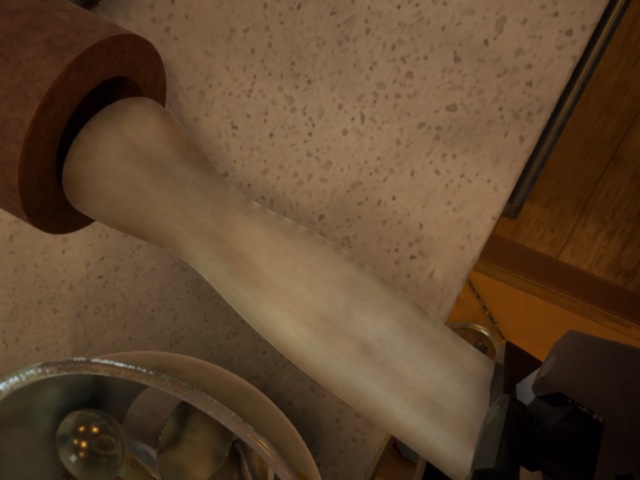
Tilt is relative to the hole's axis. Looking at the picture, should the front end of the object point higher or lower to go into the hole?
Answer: lower
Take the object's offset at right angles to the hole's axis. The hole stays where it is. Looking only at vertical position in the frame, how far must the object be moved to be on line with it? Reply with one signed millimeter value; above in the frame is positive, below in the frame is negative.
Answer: +3 mm
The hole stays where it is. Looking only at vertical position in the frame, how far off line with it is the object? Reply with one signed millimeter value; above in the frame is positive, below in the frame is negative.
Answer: -3 mm
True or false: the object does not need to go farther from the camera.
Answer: False
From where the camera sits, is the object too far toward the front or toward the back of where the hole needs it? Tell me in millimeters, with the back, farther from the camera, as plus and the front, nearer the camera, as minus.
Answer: -3 mm
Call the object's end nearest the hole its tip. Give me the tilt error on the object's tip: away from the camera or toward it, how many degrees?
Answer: Away from the camera, 8°
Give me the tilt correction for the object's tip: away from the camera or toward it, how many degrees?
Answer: Toward the camera, 8°
